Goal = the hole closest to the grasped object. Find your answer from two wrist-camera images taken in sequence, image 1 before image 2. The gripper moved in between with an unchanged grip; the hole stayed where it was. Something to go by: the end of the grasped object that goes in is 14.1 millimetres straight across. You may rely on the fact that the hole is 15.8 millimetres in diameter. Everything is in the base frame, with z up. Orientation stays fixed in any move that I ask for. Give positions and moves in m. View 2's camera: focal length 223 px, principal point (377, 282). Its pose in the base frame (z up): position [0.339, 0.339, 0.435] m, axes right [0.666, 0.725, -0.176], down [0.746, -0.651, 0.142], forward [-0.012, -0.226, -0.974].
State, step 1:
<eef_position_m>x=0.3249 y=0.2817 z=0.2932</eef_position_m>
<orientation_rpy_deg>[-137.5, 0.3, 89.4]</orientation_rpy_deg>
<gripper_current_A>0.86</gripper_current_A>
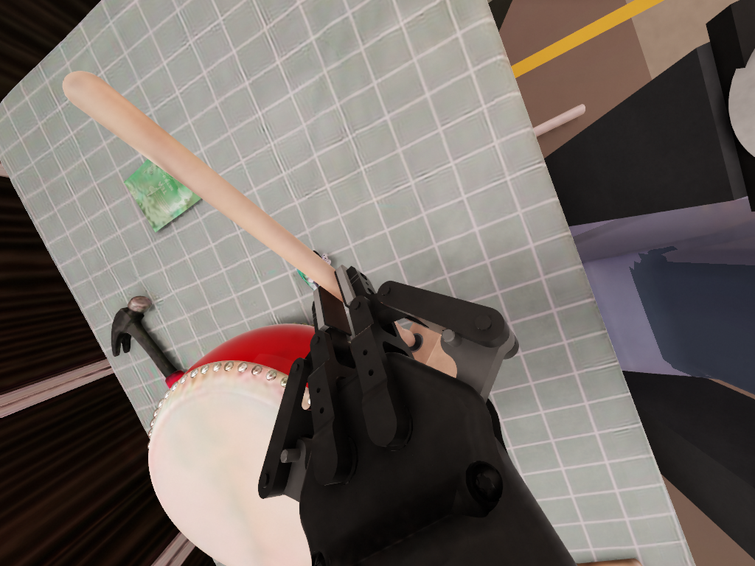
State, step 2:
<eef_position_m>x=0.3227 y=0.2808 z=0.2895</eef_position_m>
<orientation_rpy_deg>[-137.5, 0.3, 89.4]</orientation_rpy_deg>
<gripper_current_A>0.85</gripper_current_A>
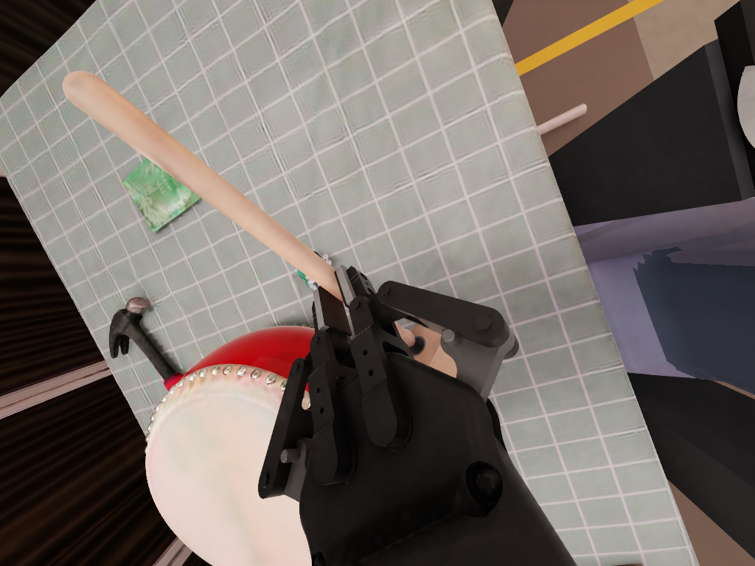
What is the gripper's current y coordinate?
0.2808 m

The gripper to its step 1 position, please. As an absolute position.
x=0.3249 y=0.2817 z=0.2932

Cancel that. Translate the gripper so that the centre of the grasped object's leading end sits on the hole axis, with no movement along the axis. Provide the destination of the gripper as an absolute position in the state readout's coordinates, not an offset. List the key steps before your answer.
Now at x=0.3227 y=0.2808 z=0.2895
Move by x=0.0018 y=0.0018 z=0.0030
x: 0.3227 + 0.0018 = 0.3245
y: 0.2808 + 0.0018 = 0.2826
z: 0.2895 + 0.0030 = 0.2925
Final answer: x=0.3245 y=0.2826 z=0.2925
